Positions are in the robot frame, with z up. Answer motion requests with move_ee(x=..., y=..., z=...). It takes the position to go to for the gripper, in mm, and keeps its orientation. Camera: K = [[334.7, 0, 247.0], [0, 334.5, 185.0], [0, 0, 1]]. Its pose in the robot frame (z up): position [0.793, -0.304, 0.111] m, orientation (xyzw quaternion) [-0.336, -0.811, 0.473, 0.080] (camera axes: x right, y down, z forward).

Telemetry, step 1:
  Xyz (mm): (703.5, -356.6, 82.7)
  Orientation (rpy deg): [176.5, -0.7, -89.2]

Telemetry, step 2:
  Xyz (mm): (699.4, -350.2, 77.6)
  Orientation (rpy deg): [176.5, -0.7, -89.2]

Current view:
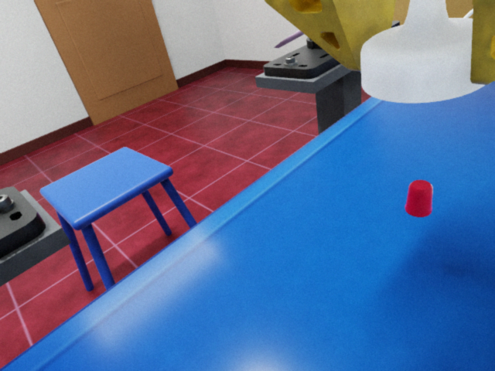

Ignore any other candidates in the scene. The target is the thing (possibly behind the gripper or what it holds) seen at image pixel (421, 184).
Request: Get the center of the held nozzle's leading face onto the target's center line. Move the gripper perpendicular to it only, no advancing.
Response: move_ee(x=699.7, y=-347.1, z=77.6)

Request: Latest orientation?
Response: [176.5, -0.7, -89.2]

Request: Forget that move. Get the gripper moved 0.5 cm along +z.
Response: move_ee(x=699.4, y=-350.2, z=82.6)
